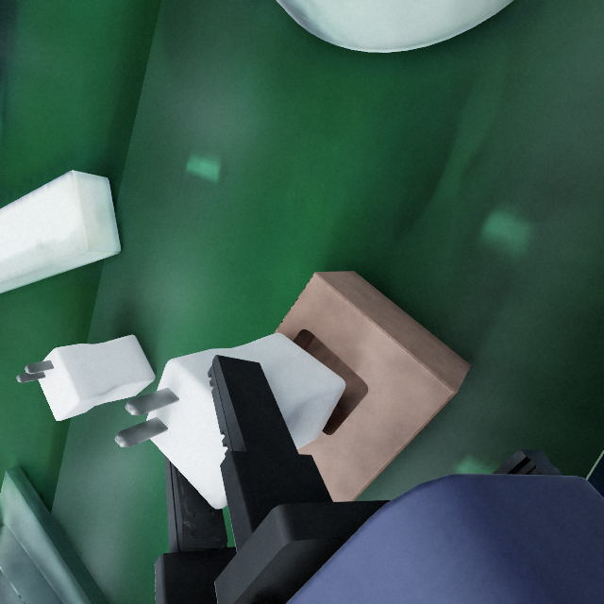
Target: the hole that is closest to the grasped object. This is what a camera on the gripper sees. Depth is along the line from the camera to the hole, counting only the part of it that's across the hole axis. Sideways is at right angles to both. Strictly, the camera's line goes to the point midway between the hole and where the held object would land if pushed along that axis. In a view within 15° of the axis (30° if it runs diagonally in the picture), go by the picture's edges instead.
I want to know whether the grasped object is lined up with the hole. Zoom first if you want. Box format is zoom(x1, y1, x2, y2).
zoom(110, 210, 440, 540)
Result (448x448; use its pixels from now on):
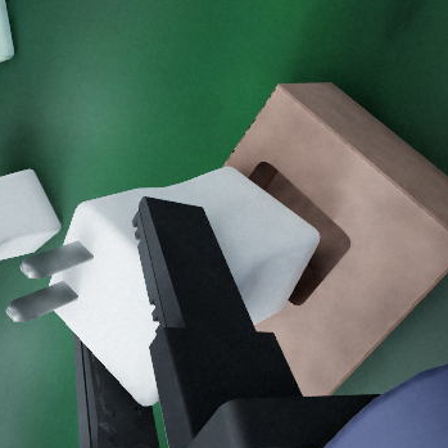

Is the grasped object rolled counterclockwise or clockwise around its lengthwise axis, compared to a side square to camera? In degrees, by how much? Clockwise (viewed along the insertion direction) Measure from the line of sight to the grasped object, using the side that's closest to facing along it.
counterclockwise, 33 degrees

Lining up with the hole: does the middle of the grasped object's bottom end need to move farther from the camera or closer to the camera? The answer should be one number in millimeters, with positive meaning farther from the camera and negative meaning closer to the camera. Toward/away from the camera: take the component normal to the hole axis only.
-3

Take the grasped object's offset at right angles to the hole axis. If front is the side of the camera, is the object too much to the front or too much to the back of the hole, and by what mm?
Too much to the back, 3 mm.

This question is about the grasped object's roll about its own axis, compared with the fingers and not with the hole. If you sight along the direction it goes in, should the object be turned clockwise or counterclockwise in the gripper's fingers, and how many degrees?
Clockwise, 8 degrees

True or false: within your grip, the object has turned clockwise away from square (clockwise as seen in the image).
False

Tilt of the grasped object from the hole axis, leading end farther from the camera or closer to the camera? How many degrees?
closer, 3 degrees

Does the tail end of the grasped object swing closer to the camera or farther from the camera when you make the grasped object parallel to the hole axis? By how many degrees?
closer, 3 degrees

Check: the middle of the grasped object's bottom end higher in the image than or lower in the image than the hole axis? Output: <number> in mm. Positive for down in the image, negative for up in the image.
-3

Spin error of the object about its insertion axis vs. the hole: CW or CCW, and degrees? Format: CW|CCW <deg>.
CCW 9

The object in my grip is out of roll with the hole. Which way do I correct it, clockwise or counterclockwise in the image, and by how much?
Clockwise, by 9°.
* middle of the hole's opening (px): [280, 233]
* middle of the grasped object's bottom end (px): [255, 235]
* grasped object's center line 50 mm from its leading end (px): [149, 285]
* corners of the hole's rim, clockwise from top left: [263, 156], [355, 241], [297, 310], [214, 225]
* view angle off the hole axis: 31 degrees
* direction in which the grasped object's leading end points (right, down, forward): [0.53, -0.08, 0.85]

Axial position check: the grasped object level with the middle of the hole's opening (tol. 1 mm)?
no
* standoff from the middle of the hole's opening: 9 mm
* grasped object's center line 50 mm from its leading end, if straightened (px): [158, 286]
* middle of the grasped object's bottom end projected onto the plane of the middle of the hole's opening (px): [268, 228]
